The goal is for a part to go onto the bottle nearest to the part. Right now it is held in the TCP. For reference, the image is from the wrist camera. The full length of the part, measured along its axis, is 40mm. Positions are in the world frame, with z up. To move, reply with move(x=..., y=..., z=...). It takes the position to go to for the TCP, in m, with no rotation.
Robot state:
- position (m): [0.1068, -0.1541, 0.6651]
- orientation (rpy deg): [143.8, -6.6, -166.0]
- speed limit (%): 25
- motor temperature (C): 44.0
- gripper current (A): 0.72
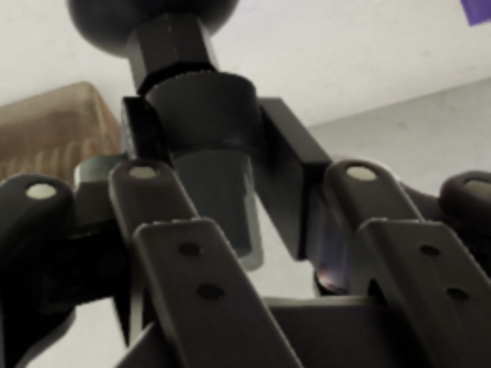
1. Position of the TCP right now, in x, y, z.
[0.1068, -0.1541, 0.6651]
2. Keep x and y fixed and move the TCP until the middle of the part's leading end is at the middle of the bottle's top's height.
move(x=0.1068, y=-0.1541, z=0.6621)
